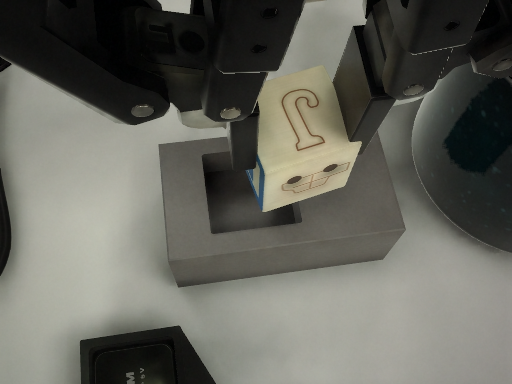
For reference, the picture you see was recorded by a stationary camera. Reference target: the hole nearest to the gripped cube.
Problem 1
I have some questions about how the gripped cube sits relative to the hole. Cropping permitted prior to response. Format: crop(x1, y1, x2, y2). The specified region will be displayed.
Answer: crop(100, 0, 400, 300)
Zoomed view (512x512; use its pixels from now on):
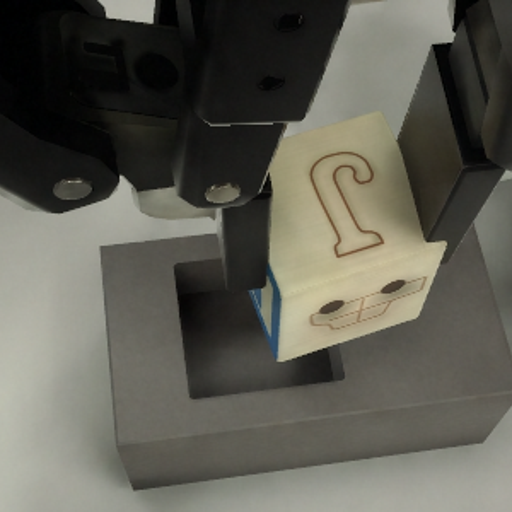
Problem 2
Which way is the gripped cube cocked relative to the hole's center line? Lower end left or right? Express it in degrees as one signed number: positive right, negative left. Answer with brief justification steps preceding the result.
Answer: Lower end at x=321, y=277
20 mm back along its center line: x=329, y=226
If it were straight, that would be at x=331, y=223
The difference has a component of 1.3 px left
At about 5.6 px/mm, that's 1.3 / 5.6 = 0.2 mm
Its upper end leans asin(0.2 / 20) = 1° that way, so its lower end points right
Final answer: +1
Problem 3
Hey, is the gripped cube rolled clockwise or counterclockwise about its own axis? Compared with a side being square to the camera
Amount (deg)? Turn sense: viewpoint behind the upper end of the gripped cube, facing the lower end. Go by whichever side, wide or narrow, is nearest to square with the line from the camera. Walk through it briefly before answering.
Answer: Across its lower end, its midline runs from x=251, y=299 to x=390, y=255
Square to the camera, that would run from x=248, y=266 to x=396, y=288
So it's rolled about 29° counterclockwise
Final answer: 29° counterclockwise
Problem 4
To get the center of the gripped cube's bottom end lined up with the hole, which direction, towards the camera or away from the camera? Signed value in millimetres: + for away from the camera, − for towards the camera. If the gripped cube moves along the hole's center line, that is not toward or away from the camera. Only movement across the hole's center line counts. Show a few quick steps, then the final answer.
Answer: Lower end at x=321, y=277, hole at x=257, y=320
Gap along the axis ≈ 14.1 mm
Pushed straight in, it lands at x=316, y=308
Its miss has a component of 17.5 px away from the camera
Scale that way ≈ 4.23 px/mm
Offset = 17.5 / 4.23 = 4.1 mm
Final answer: -4.1
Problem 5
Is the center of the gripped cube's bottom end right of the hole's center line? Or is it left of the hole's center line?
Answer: right
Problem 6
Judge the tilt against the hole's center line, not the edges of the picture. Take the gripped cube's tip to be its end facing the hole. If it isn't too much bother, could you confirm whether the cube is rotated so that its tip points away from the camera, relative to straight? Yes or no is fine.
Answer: Yes
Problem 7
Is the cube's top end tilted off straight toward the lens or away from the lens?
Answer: Toward the lens, 2 degrees.
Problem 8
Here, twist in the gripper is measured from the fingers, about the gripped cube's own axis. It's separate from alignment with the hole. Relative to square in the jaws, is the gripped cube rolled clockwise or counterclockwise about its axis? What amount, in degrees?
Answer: 10° counterclockwise
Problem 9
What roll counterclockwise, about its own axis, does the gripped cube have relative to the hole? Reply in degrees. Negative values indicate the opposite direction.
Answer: +11
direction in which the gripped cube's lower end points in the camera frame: [-0.01, 0.40, 0.91]
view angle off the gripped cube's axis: 27°
